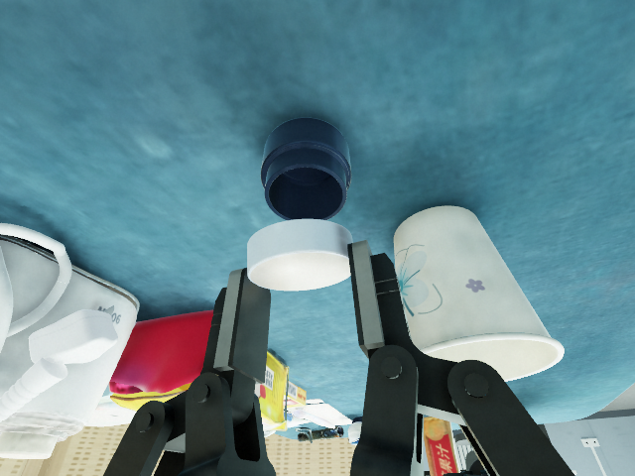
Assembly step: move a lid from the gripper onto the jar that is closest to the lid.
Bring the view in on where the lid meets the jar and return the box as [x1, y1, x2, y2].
[240, 120, 430, 310]
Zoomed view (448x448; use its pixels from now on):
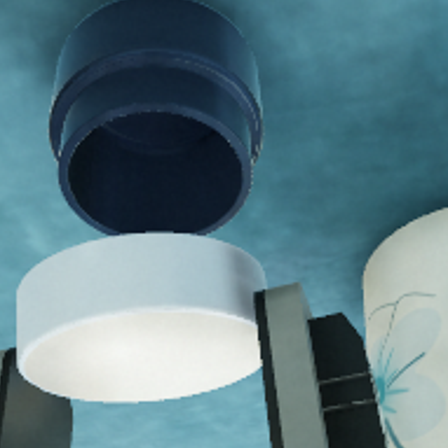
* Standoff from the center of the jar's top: 26.6 mm
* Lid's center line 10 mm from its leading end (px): (147,350)
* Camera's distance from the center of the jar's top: 14.3 cm
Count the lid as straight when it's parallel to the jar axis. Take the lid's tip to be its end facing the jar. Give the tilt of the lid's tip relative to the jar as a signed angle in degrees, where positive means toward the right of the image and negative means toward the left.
-6°
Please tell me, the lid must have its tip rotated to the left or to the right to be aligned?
To the right.
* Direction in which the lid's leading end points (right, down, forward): [-0.10, -0.89, 0.44]
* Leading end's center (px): (142,293)
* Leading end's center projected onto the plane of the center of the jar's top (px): (146,180)
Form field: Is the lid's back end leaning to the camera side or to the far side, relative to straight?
The back end leans 12° to the far side.
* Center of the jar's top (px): (155,181)
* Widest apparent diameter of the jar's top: 196 px
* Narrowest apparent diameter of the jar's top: 142 px
